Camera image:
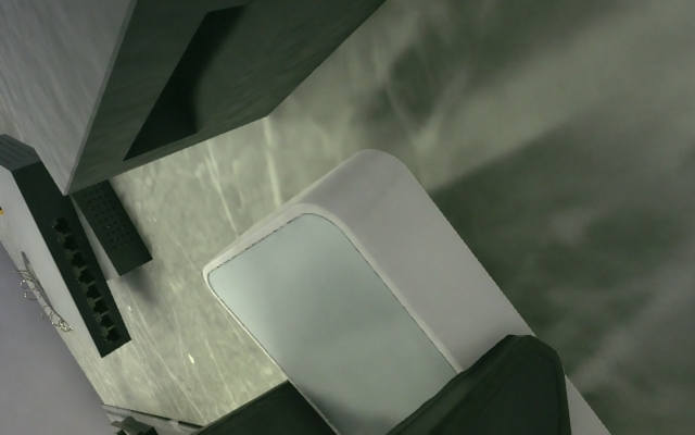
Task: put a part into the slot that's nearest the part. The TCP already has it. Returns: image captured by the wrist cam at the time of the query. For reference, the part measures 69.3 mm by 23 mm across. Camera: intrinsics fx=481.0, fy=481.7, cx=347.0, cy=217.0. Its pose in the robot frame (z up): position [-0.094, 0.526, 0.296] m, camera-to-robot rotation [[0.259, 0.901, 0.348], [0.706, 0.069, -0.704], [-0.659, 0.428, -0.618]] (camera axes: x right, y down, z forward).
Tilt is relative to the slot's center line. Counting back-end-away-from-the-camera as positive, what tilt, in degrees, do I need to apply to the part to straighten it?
-3 degrees
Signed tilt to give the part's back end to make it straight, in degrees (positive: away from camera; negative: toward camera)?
-3°
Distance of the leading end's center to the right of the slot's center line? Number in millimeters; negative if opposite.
0
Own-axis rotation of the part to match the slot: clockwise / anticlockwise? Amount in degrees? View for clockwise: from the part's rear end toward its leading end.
Anticlockwise, 2°
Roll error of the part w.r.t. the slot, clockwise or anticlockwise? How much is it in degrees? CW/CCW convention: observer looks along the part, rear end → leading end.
Clockwise, 2°
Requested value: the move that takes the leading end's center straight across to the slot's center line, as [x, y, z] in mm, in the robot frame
[0.1, -0.3, 0.0]
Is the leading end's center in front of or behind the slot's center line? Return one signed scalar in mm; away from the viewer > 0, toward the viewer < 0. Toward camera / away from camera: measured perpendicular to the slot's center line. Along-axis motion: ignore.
0
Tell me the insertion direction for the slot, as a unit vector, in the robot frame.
[-0.93, -0.36, 0.00]
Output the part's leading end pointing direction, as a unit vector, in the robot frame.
[-0.91, -0.39, 0.17]
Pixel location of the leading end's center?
(272, 213)
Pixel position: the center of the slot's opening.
(200, 91)
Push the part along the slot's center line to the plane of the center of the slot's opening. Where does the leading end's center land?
(200, 90)
